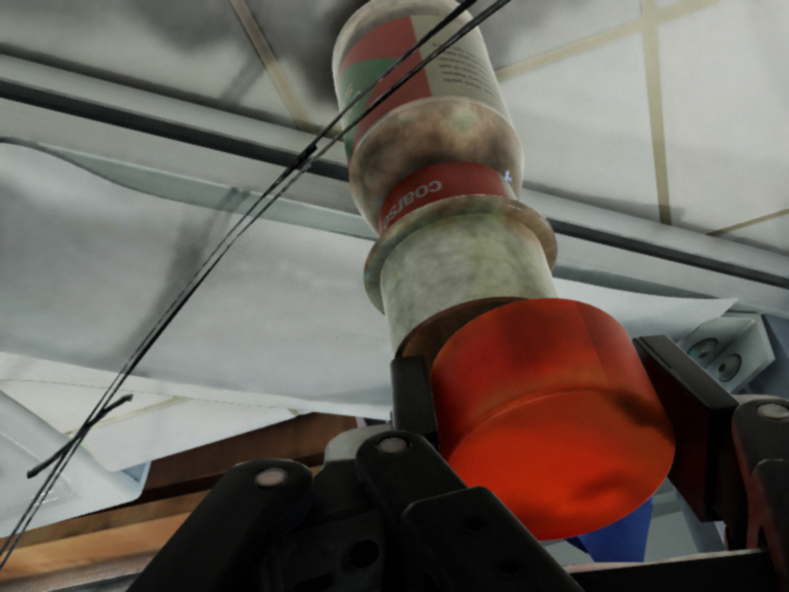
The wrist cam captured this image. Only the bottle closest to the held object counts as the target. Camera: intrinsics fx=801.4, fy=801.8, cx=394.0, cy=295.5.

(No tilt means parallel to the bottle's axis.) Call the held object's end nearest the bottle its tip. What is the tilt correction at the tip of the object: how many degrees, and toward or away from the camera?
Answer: 13° toward the camera
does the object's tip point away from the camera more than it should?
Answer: yes
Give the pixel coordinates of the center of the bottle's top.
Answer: (482, 354)
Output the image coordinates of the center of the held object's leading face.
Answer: (530, 378)
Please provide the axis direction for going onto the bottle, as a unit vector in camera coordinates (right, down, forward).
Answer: [-0.14, -0.76, 0.63]
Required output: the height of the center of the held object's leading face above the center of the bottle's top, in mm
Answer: 7.5
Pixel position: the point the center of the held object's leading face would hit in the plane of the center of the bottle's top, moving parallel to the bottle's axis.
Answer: (522, 349)
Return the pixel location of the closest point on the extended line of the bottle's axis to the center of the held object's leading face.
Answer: (490, 384)
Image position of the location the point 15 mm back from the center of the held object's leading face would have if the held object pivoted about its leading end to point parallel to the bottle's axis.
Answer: (549, 442)
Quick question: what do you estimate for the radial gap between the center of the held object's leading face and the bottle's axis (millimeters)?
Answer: 8.5
